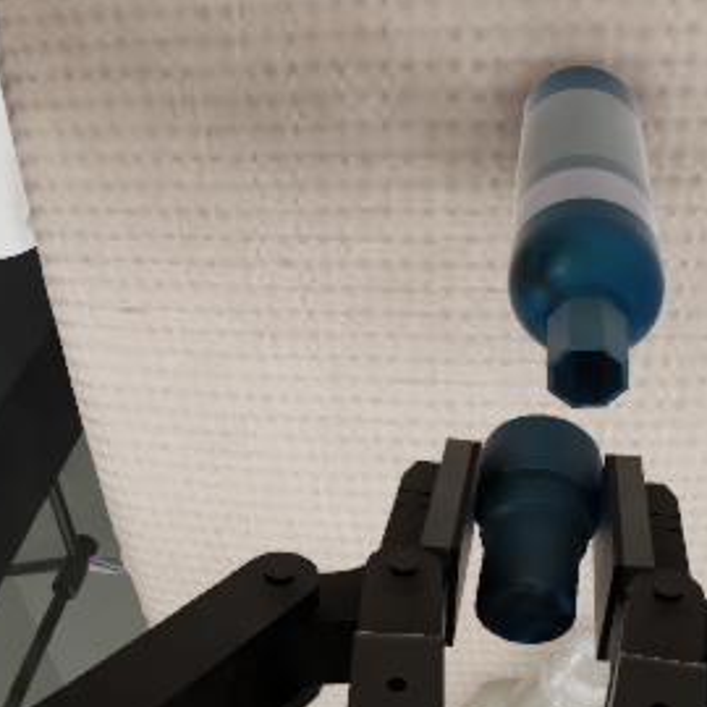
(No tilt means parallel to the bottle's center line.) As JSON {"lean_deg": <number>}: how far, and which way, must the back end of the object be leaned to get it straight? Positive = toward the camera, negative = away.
{"lean_deg": -3}
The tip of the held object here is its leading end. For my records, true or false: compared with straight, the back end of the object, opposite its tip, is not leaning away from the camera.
True
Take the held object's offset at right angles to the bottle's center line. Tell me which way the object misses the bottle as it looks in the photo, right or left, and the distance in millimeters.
Left, 9 millimeters
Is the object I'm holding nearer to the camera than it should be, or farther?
It's farther than it should be.
